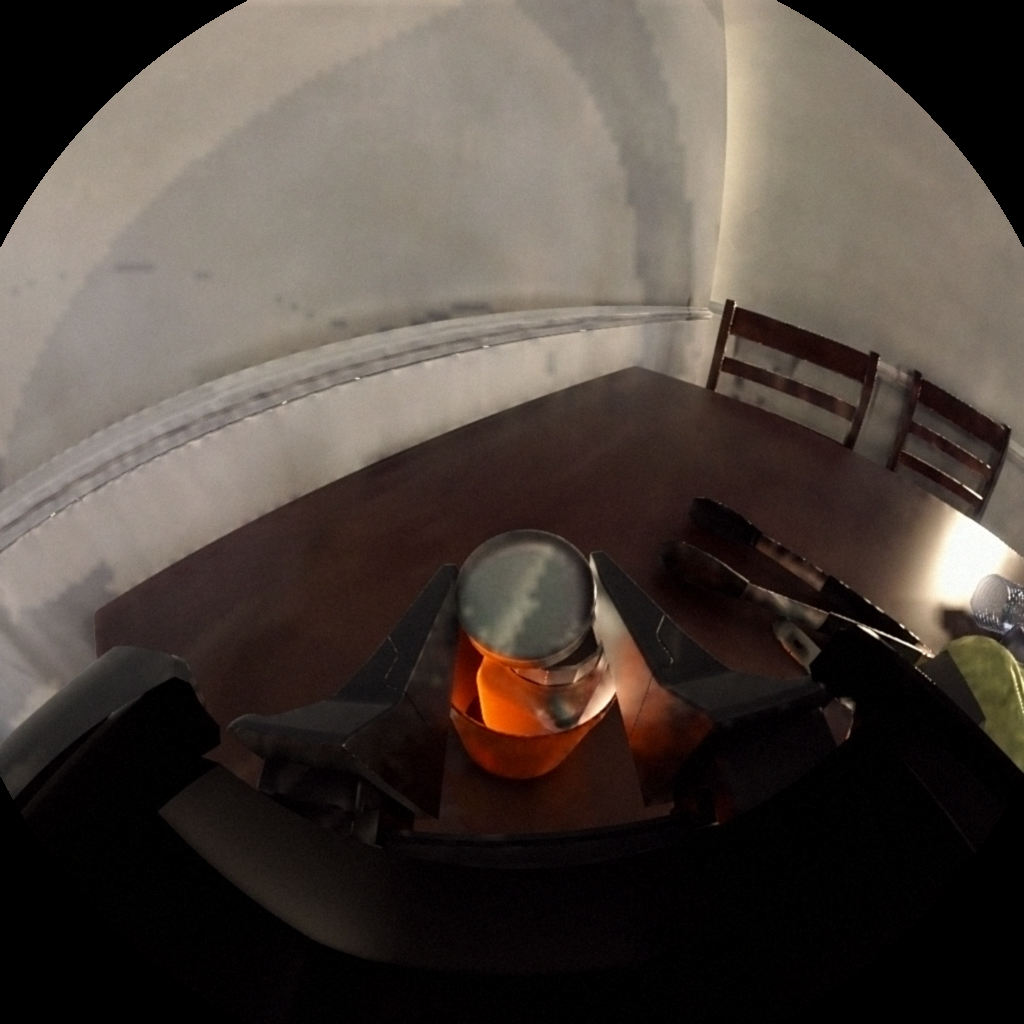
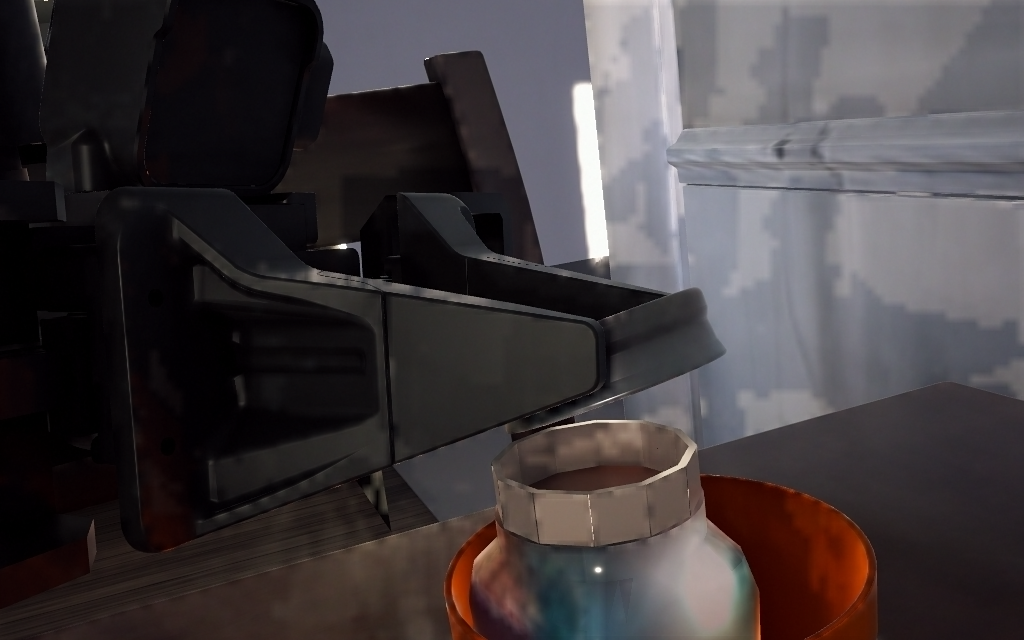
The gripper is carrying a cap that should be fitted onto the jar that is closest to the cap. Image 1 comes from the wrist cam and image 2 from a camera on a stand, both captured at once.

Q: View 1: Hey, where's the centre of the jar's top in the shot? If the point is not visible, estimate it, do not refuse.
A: (553, 625)
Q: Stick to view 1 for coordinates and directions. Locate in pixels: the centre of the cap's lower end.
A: (526, 605)
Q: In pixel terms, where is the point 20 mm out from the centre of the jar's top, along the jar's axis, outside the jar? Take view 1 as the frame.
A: (561, 584)
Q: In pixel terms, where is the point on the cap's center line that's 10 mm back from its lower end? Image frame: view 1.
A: (525, 593)
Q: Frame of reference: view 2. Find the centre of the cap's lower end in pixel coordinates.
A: (616, 393)
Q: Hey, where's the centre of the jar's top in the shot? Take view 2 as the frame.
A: (592, 453)
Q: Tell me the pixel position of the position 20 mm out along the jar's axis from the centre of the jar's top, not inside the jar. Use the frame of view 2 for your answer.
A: (579, 343)
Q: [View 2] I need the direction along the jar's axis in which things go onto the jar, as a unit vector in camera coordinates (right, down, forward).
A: [0.13, 0.97, 0.21]
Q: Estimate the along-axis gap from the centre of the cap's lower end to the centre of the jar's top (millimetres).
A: 8 mm
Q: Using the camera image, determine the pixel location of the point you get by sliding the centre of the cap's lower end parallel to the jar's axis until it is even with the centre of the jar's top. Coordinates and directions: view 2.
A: (620, 435)
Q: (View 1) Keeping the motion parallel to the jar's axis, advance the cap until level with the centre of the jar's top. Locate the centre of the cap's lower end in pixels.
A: (525, 620)
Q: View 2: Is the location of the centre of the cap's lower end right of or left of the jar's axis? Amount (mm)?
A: Right, 5 mm
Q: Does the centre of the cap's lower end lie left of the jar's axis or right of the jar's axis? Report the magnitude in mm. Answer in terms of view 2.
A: Right, 5 mm
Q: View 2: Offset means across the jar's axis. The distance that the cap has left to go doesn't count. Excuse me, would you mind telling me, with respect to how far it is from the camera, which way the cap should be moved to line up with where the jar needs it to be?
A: Nearer the camera
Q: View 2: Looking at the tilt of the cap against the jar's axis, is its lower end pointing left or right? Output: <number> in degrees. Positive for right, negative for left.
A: 14.4
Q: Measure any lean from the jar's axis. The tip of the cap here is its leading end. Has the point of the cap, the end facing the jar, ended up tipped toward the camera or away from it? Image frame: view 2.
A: Toward the camera
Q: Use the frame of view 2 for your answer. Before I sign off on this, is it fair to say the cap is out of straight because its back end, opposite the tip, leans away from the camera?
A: Yes
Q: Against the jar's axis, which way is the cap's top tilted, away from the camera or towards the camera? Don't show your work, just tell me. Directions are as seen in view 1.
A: Towards
